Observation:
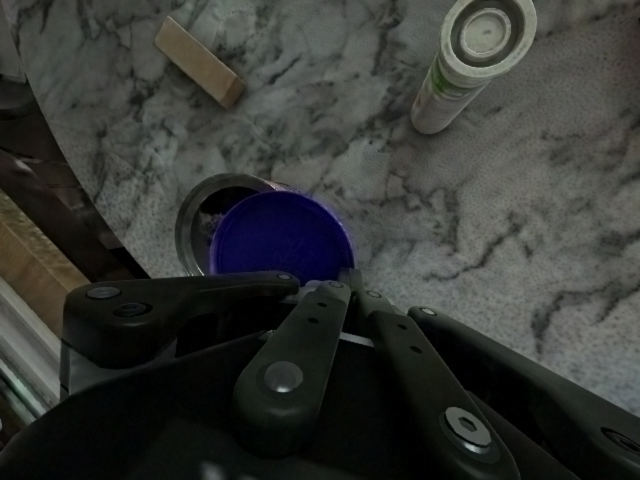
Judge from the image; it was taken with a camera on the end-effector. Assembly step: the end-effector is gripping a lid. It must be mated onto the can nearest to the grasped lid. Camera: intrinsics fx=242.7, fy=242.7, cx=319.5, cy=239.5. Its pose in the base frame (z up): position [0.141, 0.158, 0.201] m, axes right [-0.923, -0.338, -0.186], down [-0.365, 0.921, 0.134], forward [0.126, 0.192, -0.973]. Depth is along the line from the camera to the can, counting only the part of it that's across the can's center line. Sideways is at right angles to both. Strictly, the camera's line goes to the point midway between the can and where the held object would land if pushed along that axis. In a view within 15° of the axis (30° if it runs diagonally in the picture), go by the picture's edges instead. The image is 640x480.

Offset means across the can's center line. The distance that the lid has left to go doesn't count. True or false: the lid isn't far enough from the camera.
True
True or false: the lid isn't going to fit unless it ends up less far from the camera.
False
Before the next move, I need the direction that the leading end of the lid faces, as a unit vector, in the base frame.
[-0.02, 0.02, -1.00]
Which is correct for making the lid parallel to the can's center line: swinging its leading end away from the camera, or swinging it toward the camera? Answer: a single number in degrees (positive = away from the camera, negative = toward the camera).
0
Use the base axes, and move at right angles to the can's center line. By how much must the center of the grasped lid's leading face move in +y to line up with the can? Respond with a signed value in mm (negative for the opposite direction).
-1
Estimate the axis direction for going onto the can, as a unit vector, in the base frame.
[0.00, 0.00, -1.00]
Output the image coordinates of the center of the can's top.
[234, 242]
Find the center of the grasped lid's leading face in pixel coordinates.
[282, 265]
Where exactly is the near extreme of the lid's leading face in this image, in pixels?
[348, 238]
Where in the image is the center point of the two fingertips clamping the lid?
[346, 286]
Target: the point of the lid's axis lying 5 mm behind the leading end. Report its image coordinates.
[279, 267]
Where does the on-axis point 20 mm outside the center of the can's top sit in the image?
[215, 248]
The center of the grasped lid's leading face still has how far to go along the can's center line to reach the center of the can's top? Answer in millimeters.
2 mm
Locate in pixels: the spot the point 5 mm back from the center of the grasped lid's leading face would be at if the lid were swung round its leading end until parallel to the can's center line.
[279, 267]
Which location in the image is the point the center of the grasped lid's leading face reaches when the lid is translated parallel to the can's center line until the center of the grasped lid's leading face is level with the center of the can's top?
[283, 264]
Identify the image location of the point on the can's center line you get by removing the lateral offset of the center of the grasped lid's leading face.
[233, 243]
